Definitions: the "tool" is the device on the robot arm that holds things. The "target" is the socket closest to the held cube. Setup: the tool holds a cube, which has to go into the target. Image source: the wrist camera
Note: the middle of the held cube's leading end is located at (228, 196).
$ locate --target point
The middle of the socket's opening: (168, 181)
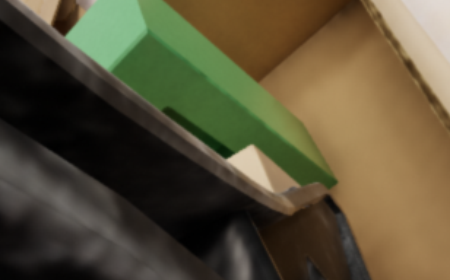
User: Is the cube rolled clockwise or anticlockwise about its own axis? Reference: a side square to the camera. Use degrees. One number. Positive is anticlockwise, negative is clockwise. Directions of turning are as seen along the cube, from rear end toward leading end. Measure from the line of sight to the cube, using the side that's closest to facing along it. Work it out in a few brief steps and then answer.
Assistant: Across its leading end, its midline runs from (179, 224) to (280, 166)
Square to the camera, that would run from (171, 217) to (285, 175)
So it's rolled about 20° anticlockwise
Final answer: 20

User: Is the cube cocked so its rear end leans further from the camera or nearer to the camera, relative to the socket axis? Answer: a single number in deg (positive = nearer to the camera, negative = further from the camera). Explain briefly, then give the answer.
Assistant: If it were straight, the cube would be seen about 49° from end-on
It's seen about 62° from end-on
Its rear end leans 62 - 49 = 13° further from the camera, so its leading end points nearer to the camera
Final answer: -13

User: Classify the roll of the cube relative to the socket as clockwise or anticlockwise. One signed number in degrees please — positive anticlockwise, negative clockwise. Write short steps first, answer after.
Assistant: Across its leading end, its midline runs from (179, 224) to (280, 166)
Matched to the socket, that would run from (183, 226) to (277, 164)
So it's rolled about 7° clockwise
Final answer: -7

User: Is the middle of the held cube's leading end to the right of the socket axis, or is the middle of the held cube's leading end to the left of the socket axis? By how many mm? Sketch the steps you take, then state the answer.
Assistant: Leading end at (228, 196), socket at (168, 181)
Gap along the axis ≈ 16.0 mm
Pushed straight in, it lands at (211, 154)
Its miss has a component of 49.1 px to the right
Scale that way ≈ 3.71 px/mm
Offset = 49.1 / 3.71 = 13.2 mm
Final answer: 13.2 mm right

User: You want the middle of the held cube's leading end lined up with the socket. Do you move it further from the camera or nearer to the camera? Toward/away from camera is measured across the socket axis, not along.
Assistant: Further

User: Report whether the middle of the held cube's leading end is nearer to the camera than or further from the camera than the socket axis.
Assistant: Nearer

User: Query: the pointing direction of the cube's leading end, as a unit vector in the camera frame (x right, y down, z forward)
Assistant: [-0.28, -0.83, 0.49]
